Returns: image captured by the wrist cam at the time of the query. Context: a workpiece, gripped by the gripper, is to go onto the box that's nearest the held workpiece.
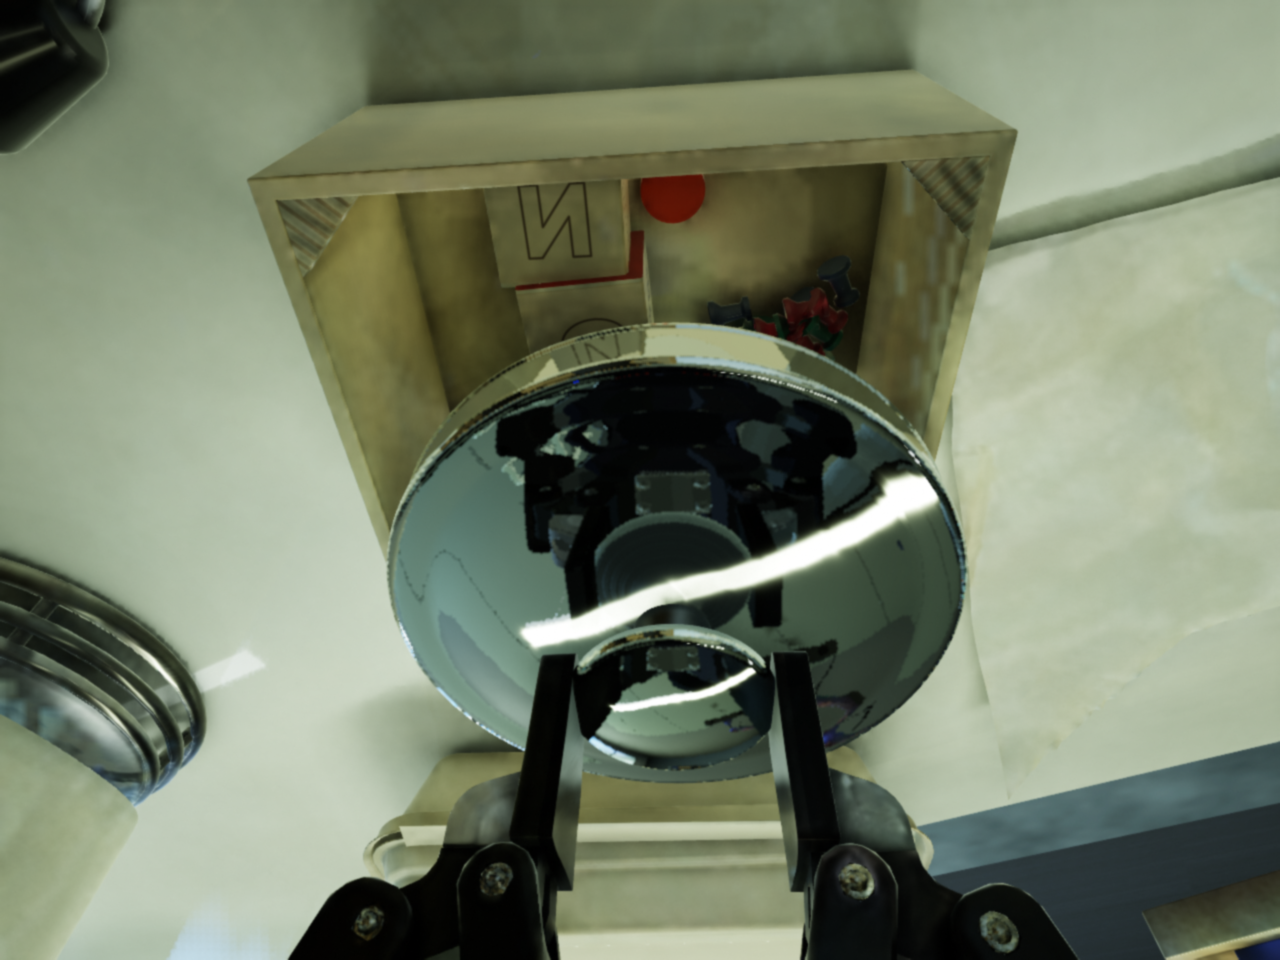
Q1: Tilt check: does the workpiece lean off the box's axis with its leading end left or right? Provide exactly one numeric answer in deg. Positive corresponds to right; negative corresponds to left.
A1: 1
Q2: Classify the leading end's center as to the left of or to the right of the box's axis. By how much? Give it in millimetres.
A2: Right, 7.0 mm
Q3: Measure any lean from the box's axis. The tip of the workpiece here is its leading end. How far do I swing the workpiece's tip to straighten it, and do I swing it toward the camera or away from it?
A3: 3°, toward the camera
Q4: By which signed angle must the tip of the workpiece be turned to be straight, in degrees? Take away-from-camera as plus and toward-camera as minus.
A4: -3°
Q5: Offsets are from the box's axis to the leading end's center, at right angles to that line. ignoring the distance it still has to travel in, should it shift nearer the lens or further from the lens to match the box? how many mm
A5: nearer the lens, 28.5 mm
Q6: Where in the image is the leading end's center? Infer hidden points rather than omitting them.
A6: (672,572)
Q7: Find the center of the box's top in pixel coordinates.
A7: (641,467)
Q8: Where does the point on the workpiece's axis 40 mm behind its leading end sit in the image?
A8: (672,709)
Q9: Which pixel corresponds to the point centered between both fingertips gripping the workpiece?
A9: (672,675)
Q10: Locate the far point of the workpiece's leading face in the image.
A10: (669,739)
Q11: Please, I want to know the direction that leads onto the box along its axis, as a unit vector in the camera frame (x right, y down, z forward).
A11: [0.02, -0.61, 0.79]
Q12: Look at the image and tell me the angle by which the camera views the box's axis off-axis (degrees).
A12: 37°
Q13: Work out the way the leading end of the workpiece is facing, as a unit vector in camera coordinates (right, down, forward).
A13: [0.04, -0.56, 0.82]
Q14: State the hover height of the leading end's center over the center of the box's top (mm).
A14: 4.1 mm
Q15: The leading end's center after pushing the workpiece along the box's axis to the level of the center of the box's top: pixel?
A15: (671,561)
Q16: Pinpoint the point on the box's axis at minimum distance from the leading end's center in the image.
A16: (641,479)
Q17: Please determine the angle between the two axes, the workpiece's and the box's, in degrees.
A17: 3°
